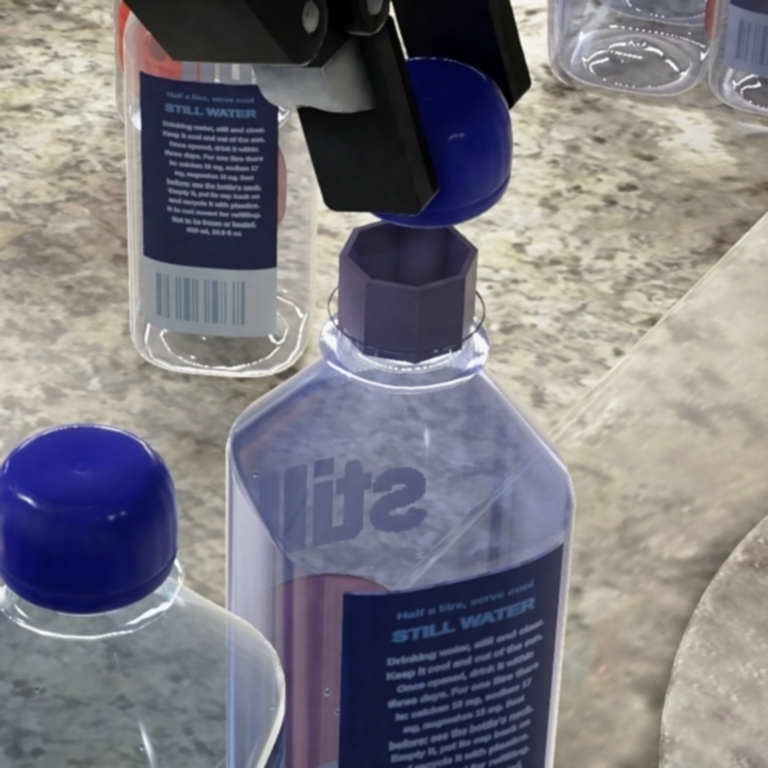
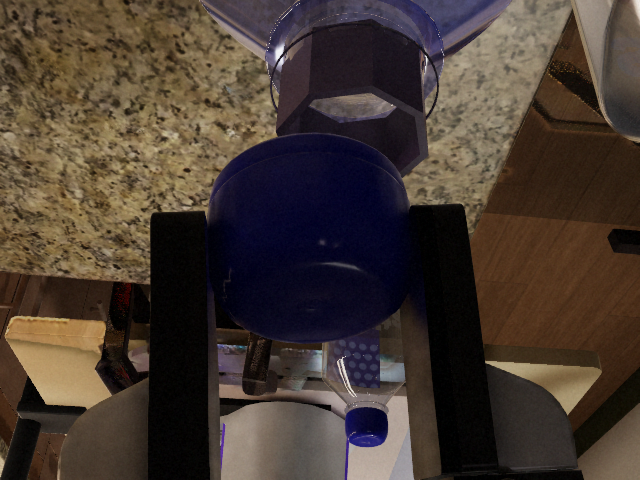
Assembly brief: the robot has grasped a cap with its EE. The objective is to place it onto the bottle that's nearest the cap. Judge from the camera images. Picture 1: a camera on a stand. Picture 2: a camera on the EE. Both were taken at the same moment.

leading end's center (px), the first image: [428, 182]
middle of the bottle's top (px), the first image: [408, 252]
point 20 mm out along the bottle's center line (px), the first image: [412, 162]
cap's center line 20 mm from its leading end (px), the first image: [426, 94]
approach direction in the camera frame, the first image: [-0.03, 0.81, 0.58]
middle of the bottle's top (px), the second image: [353, 143]
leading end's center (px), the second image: [307, 195]
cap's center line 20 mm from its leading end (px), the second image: [314, 302]
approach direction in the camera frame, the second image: [0.03, -0.81, 0.59]
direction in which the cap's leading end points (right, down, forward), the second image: [-0.06, -0.81, 0.58]
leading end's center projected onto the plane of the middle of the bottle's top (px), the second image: [310, 142]
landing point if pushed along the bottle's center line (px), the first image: [425, 234]

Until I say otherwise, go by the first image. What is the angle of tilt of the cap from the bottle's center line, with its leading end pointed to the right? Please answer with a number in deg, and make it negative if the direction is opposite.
3

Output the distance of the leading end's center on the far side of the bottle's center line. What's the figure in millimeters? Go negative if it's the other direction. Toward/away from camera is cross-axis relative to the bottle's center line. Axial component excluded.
7

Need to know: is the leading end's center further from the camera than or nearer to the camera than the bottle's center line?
further

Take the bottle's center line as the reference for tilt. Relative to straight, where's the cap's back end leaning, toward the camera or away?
It's leaning toward the camera.

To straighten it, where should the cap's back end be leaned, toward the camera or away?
It should be leaned away from the camera.

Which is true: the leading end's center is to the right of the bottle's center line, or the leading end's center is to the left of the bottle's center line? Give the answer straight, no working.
right

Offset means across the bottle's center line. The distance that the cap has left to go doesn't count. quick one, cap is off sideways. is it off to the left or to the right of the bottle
to the right
